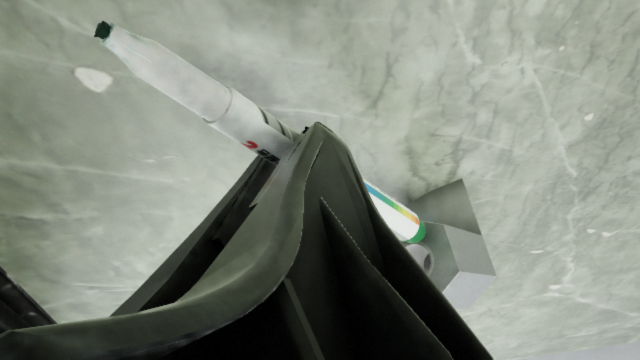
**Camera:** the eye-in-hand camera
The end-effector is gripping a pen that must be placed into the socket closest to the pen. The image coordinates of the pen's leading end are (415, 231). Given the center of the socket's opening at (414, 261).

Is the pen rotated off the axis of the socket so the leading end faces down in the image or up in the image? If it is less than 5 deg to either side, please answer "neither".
Down
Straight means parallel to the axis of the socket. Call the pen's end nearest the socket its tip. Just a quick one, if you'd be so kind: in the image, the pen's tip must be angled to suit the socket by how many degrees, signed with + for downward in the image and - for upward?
-10°
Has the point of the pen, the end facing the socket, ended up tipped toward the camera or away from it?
Toward the camera
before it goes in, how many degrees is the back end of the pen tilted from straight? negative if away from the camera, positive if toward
-4°
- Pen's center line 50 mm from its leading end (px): (338, 182)
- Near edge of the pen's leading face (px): (426, 233)
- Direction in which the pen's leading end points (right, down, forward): [0.58, 0.36, 0.73]
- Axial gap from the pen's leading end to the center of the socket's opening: 0.23 cm
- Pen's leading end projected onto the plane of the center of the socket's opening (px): (417, 232)
